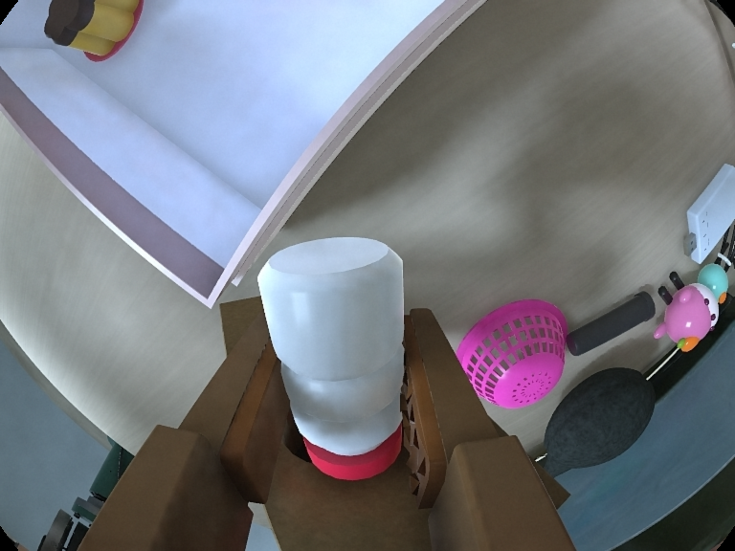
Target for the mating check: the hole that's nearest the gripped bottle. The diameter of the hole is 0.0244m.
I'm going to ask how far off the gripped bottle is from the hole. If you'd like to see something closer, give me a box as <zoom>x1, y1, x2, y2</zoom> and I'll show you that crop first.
<zoom>140, 110, 530, 500</zoom>
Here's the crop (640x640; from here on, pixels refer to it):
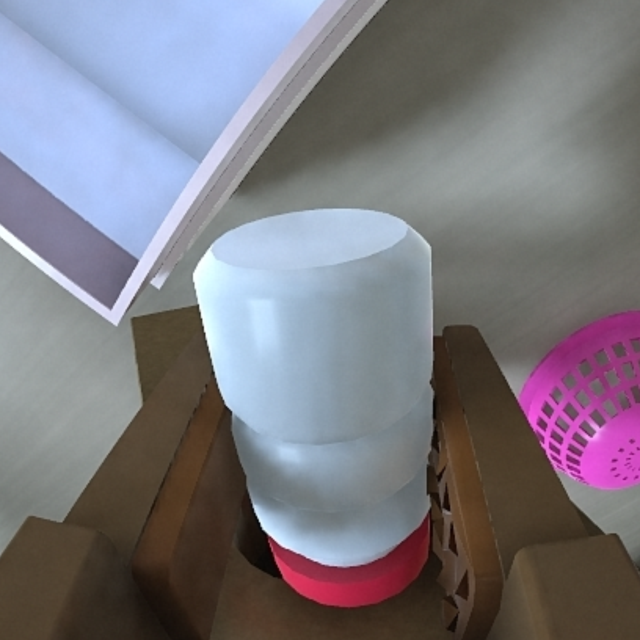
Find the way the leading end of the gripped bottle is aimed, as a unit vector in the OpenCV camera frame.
[0.07, 0.93, 0.36]
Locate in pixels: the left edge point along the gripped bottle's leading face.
(276, 552)
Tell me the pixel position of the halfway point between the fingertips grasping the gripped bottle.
(337, 375)
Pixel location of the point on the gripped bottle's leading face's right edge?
(428, 538)
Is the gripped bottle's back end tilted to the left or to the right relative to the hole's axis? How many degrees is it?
6° left
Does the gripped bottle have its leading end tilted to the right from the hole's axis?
Yes
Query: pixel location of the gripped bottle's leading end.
(352, 547)
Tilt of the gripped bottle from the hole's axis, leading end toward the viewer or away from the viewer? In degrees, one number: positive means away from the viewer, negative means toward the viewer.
-6
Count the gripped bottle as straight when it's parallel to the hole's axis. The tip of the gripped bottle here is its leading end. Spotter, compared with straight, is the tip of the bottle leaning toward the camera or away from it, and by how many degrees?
Toward the camera, 6°
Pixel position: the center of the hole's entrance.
(307, 514)
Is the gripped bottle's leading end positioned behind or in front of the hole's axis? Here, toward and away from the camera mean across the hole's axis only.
In front
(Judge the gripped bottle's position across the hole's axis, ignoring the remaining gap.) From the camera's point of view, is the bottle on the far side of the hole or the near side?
The near side
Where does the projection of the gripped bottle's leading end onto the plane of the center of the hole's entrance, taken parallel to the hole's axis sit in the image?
(351, 562)
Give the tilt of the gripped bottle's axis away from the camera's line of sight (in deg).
38
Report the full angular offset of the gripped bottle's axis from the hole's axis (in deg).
8
